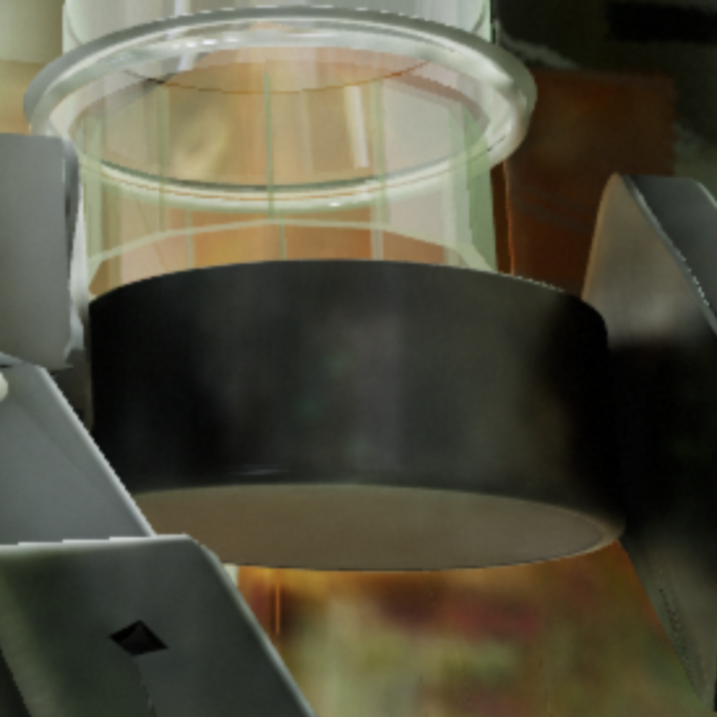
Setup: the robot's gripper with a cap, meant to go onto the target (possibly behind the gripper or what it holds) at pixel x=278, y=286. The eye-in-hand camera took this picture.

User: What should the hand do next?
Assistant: Shift the cap 4.1 mm left and 10.7 mm away from the camera. Then slide it straight on.
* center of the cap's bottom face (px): (334, 325)
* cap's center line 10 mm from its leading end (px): (336, 460)
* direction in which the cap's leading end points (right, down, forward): [0.04, -0.95, 0.31]
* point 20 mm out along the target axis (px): (284, 538)
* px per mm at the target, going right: 12.8
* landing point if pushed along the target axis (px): (331, 244)
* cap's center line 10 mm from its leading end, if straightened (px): (338, 459)
